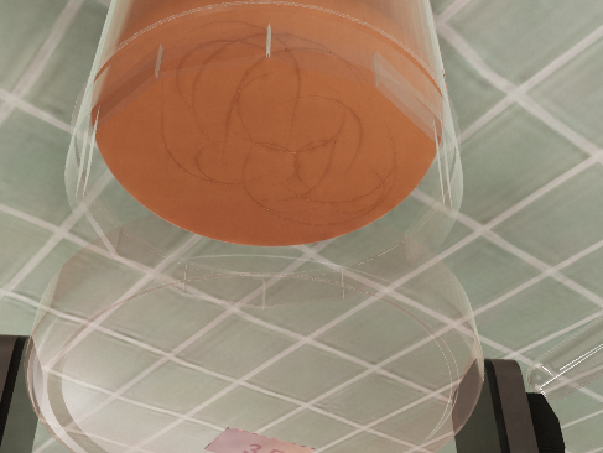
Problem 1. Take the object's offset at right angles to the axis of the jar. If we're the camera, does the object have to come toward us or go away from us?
toward us

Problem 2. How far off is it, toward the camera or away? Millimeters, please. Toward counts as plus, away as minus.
-13.6 mm

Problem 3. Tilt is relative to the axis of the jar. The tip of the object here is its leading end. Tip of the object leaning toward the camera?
No

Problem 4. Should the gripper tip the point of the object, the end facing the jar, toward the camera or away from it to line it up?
Toward the camera
